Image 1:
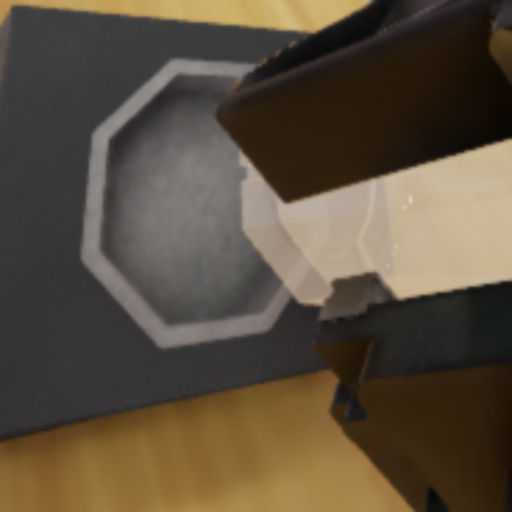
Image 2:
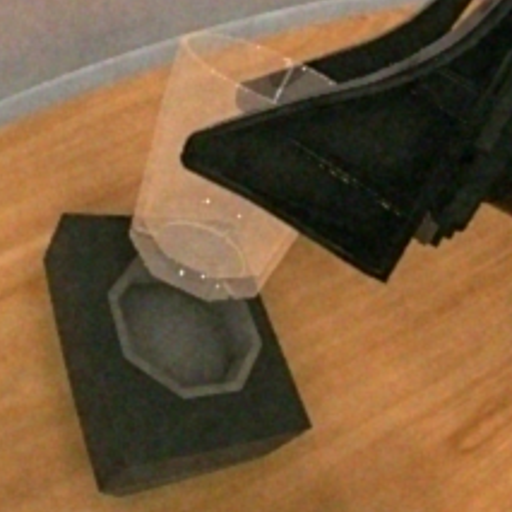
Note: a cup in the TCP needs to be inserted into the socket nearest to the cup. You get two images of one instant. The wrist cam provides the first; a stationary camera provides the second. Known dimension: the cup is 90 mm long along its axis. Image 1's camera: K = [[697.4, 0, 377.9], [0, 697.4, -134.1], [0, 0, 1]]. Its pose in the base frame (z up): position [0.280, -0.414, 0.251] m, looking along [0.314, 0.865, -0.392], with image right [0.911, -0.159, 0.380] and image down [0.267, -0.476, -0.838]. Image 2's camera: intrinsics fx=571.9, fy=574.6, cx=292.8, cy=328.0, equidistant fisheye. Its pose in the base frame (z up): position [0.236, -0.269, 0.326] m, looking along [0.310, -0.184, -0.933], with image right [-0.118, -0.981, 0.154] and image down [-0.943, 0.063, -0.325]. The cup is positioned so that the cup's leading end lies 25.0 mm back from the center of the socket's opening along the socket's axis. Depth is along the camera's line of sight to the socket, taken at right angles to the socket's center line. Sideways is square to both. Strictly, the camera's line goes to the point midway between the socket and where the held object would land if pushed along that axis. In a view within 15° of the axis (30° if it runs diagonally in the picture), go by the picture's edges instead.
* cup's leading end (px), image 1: (320, 173)
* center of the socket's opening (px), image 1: (218, 188)
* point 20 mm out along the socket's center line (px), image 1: (247, 177)
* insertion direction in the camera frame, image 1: [-0.57, 0.46, 0.68]
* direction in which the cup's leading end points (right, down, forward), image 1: [-0.77, 0.40, 0.50]
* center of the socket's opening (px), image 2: (188, 320)
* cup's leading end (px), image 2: (199, 253)
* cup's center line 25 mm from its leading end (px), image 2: (219, 209)
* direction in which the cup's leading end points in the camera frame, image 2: [-0.43, 0.70, 0.57]
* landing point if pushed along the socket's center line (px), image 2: (176, 283)
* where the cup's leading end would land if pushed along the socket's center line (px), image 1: (280, 186)

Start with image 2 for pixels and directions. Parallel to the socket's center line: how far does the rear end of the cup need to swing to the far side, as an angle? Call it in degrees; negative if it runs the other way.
-9.7

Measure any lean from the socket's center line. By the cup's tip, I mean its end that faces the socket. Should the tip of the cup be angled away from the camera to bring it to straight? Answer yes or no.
yes

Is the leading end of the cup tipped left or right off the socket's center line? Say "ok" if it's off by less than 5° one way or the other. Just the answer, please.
right

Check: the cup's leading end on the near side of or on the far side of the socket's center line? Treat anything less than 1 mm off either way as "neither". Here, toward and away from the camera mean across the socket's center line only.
far side
